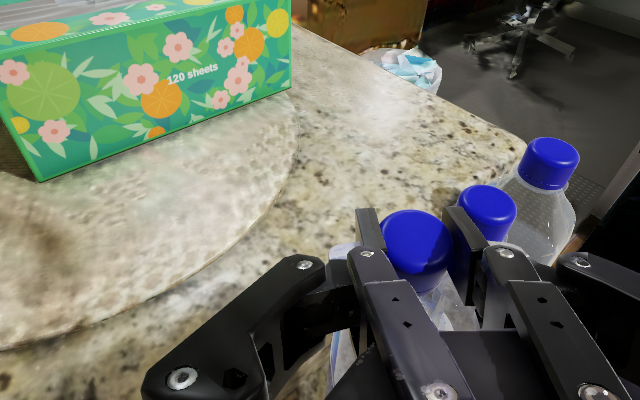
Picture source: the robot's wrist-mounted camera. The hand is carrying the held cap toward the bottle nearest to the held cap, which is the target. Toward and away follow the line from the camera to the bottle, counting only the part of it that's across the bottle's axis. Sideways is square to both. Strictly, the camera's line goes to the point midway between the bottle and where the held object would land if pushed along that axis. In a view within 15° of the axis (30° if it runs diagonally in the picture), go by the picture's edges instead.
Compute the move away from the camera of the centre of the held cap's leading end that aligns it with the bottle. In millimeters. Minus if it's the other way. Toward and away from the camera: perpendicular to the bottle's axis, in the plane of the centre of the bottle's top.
-4
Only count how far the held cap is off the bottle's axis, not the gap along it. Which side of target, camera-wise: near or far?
Far.
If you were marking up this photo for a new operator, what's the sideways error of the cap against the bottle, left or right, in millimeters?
Left, 8 mm
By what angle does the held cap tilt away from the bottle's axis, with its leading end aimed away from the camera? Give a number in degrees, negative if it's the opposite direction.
+7
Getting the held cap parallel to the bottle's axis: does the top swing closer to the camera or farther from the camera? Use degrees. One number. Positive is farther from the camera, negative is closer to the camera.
+7
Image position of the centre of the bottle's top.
[417, 295]
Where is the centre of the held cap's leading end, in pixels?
[406, 264]
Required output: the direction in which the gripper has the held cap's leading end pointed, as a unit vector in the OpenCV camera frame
[0.00, 0.64, 0.77]
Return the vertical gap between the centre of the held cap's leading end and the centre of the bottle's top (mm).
12
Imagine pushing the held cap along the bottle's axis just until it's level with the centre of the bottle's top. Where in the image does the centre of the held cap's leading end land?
[401, 281]
